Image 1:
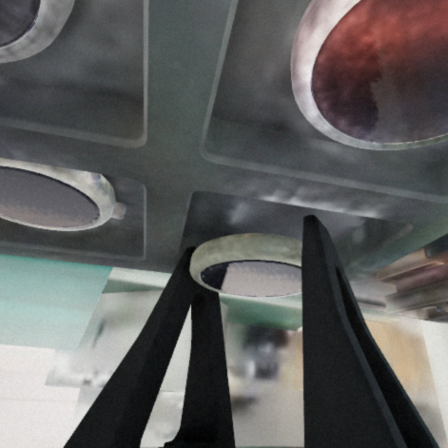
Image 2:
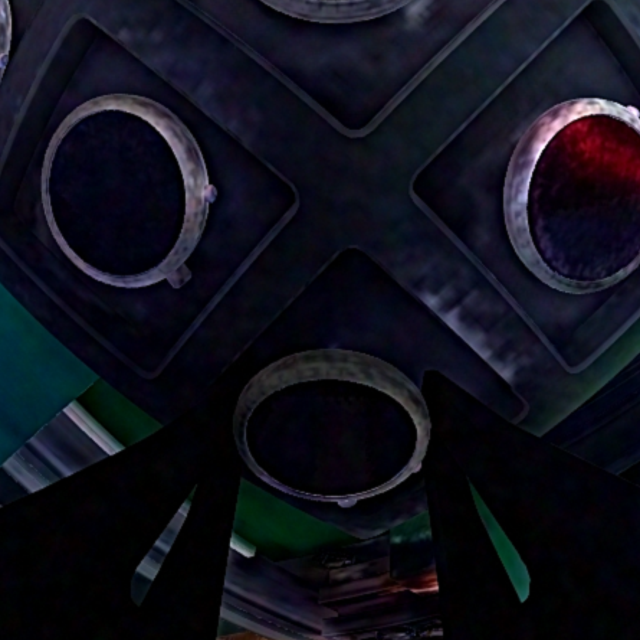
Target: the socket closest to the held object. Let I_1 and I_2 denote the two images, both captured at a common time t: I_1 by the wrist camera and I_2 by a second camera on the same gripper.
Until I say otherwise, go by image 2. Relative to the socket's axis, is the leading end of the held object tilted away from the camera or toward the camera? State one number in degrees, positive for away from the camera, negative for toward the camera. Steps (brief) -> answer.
If it were straight, the held object would be seen about 44° from end-on
It's seen about 43° from end-on
Its rear end leans 44 - 43 = 1° toward the camera, so its leading end points away from the camera
=> 1
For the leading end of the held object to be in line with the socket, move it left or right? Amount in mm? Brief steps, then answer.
Leading end at [331, 423], socket at [361, 418]
Gap along the axis ≈ 2.1 mm
Pushed straight in, it lands at [332, 417]
Its miss has a component of 29.3 px left
Scale that way ≈ 4.13 px/mm
Offset = 29.3 / 4.13 = 7.1 mm
=> 7.1 mm right
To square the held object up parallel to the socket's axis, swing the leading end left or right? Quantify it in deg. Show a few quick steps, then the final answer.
Leading end at [331, 423]
10 mm back along its center line: [330, 454]
If it were straight, that would be at [329, 454]
The difference has a component of 0.7 px right
At about 4.58 px/mm, that's 0.7 / 4.58 = 0.2 mm
Its rear end leans asin(0.2 / 10) = 1° that way, so its leading end points left
=> 1 degree right
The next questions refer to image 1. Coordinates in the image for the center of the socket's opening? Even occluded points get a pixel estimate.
[276, 248]
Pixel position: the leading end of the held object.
[257, 257]
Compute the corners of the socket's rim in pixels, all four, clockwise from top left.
[191, 189], [418, 225], [325, 283], [173, 265]
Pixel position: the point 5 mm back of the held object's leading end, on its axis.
[257, 271]
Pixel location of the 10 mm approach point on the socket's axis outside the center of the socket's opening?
[276, 277]
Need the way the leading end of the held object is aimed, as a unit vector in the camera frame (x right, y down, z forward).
[0.03, -0.82, 0.57]
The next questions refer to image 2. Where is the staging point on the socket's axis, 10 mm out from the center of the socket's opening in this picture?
[362, 448]
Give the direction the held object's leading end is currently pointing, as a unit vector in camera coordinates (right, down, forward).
[0.04, -0.37, 0.93]
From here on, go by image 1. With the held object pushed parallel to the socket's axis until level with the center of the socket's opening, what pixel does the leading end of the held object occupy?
[257, 251]
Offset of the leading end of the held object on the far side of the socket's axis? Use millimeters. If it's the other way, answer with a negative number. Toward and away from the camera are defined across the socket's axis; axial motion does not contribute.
3.0
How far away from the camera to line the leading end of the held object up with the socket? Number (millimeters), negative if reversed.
-3.0
